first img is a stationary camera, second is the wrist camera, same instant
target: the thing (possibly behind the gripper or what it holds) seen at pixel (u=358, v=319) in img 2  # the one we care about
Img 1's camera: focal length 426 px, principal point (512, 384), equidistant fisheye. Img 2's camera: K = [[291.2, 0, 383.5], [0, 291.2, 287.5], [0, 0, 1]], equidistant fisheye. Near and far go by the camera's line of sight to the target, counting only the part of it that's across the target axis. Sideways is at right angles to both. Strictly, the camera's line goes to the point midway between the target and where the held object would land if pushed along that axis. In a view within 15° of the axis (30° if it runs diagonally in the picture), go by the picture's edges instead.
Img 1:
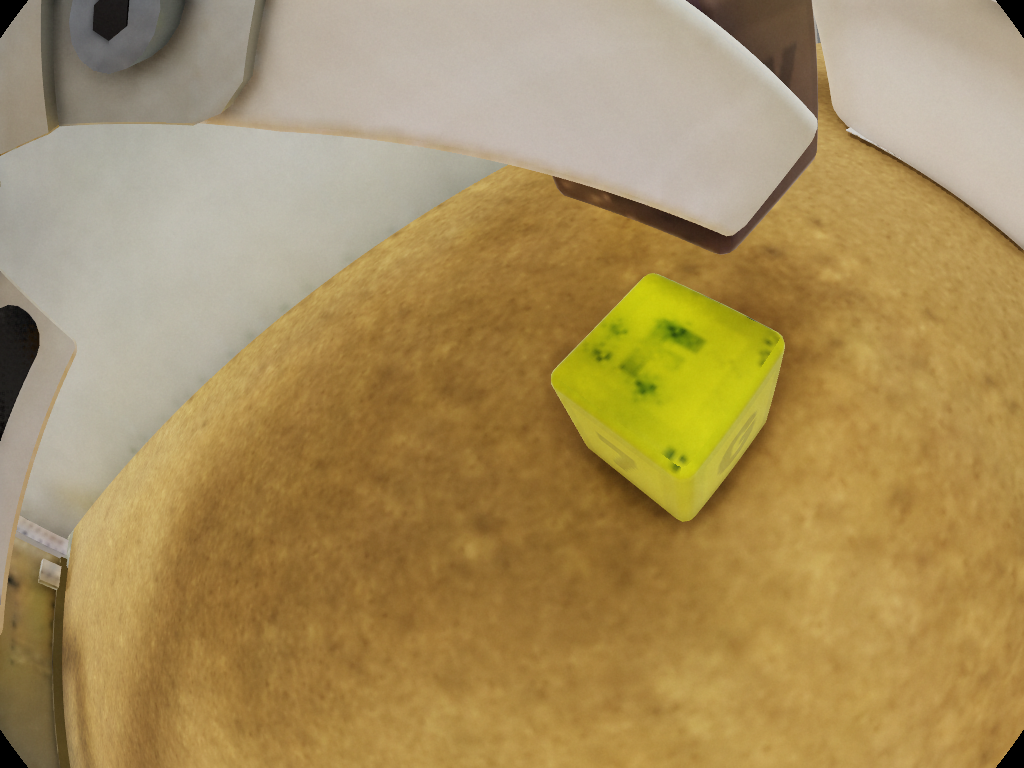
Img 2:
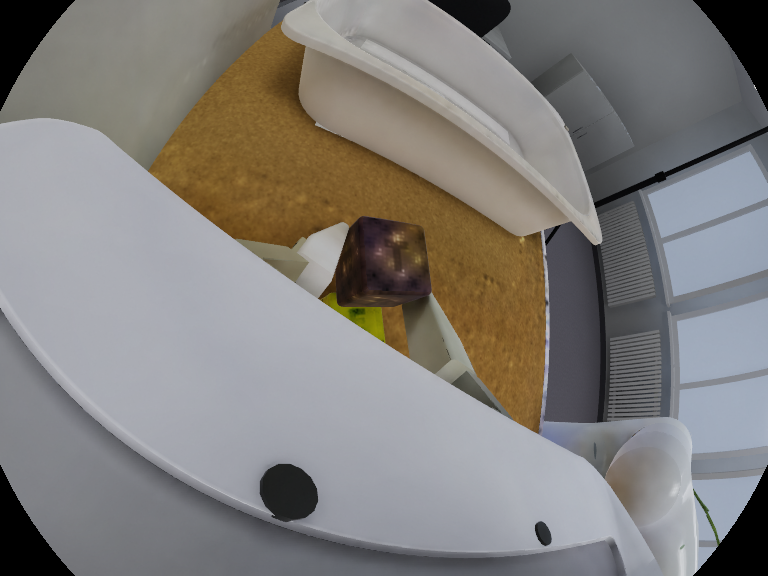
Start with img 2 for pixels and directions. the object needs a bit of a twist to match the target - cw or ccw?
ccw

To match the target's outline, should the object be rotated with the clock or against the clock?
against

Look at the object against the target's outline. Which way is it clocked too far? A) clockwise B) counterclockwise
A

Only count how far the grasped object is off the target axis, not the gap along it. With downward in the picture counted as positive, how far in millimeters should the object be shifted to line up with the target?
+22.3 mm
